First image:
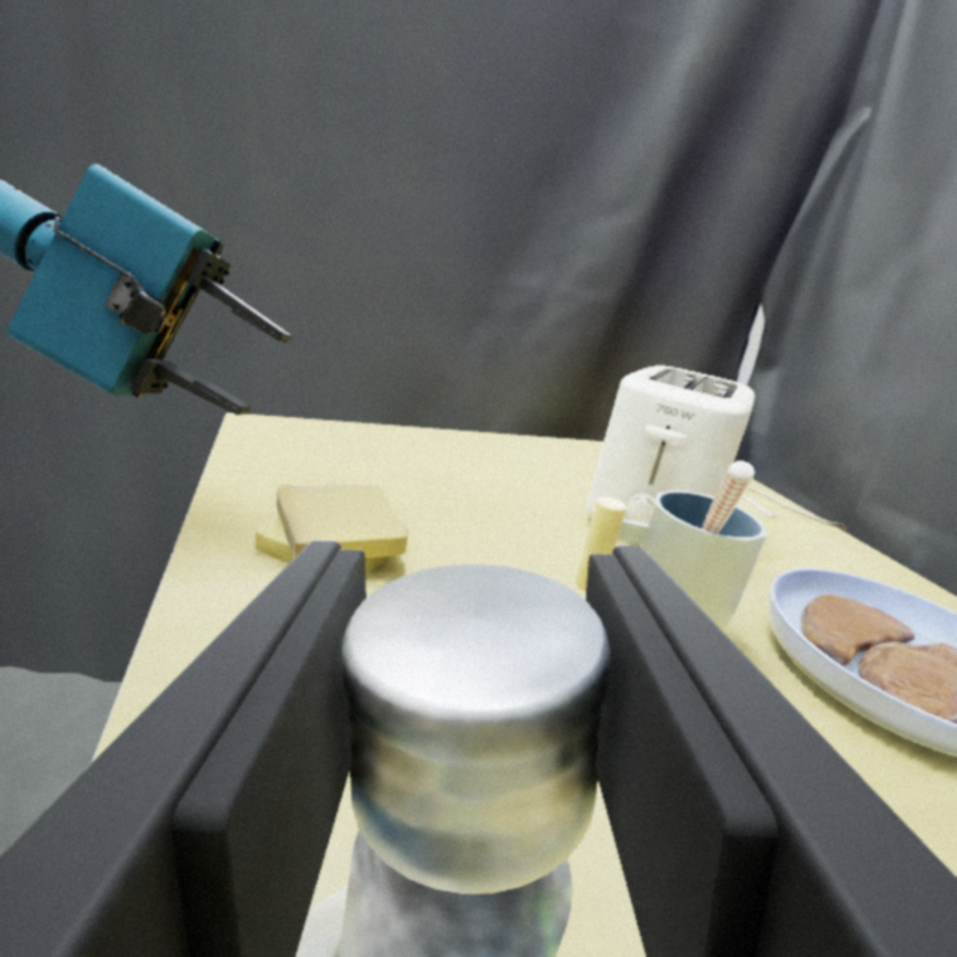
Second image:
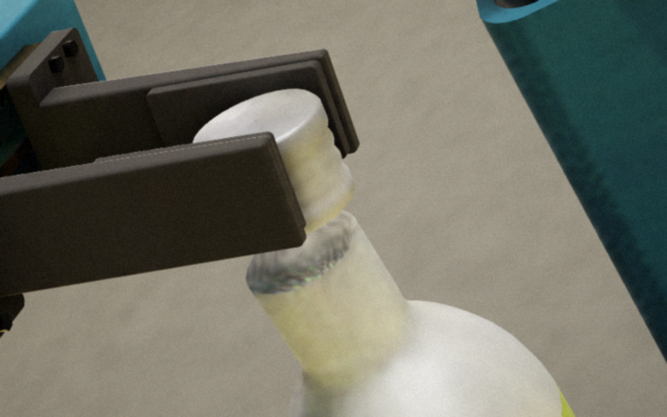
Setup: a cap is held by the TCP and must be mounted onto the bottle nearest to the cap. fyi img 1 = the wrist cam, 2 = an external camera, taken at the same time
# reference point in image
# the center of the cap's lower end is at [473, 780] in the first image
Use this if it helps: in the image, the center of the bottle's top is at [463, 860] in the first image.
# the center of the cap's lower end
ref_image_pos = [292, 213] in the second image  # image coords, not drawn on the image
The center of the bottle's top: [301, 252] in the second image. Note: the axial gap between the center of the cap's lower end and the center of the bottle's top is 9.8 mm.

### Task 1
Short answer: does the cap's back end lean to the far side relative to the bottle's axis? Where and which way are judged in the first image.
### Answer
Yes
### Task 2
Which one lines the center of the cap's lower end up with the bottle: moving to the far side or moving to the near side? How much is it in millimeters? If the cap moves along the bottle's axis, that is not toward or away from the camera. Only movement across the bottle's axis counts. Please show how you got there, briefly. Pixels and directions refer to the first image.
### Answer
The first image: leading end at [473, 780], bottle at [463, 860]
The second image: leading end at [292, 213], bottle at [301, 252]
Let g be the gap along the axis, d the offset away from the first image's camera, and s the offset to the right in the first image
s ≈ -1.0 mm
In the first image it looks 8.0 mm out along the axis: 0.57 g + 0.82 d + 0.01 s = 8.0
In the second image it looks 7.8 mm out along the axis: 0.87 g - 0.35 d - 0.35 s = 7.8
Solving: g = 9.8 mm, d = 3.0 mm
So: Near side, 3.0 mm
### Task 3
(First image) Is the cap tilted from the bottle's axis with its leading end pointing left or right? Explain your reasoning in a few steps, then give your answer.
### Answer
Leading end at [473, 780]
20 mm back along its center line: [476, 637]
If it were straight, that would be at [504, 648]
The difference has a component of 30.1 px left
At about 9.19 px/mm, that's 30.1 / 9.19 = 3.3 mm
Its back end leans asin(3.3 / 20) = 9° that way, so its leading end points right
So: Right
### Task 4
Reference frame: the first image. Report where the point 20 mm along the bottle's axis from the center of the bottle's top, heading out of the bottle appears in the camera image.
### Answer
[492, 739]
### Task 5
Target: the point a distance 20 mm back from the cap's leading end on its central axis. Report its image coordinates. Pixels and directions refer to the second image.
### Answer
[257, 131]
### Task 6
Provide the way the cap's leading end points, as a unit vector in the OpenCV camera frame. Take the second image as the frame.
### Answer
[0.36, 0.84, 0.40]
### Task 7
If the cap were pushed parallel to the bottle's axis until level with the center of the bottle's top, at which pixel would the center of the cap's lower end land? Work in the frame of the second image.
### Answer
[314, 247]
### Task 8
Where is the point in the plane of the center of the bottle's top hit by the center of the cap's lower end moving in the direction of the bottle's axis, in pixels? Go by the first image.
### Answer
[460, 835]
